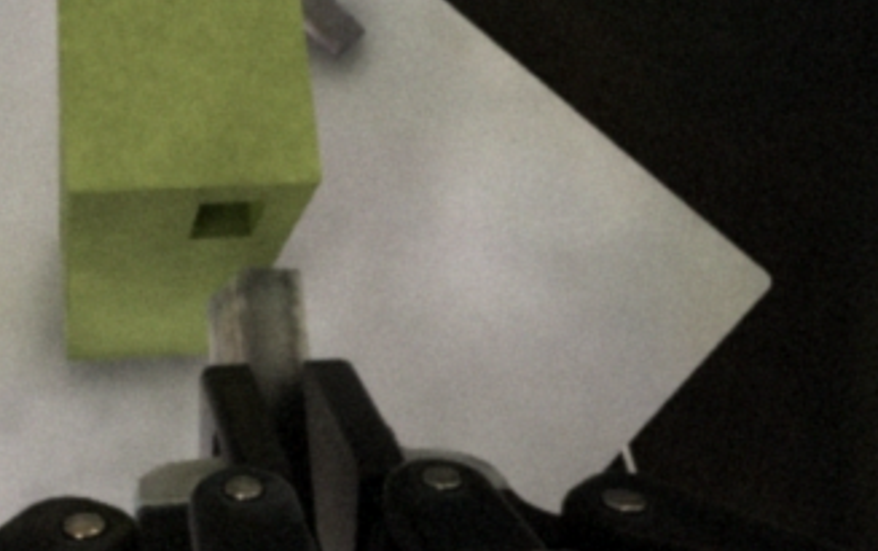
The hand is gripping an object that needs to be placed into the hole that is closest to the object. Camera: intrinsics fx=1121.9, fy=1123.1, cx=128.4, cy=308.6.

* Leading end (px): (251, 283)
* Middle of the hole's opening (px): (226, 220)
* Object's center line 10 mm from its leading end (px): (257, 342)
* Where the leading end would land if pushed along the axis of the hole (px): (245, 225)
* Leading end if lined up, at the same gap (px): (232, 279)
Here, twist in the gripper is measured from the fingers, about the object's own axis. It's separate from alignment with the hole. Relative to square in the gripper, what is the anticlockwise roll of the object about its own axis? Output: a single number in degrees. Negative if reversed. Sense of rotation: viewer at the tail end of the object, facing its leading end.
-17
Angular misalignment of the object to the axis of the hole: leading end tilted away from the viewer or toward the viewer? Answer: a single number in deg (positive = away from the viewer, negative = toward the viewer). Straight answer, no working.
5
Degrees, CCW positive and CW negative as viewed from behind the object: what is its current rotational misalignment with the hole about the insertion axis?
-15°
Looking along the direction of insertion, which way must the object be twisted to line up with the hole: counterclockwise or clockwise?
counterclockwise
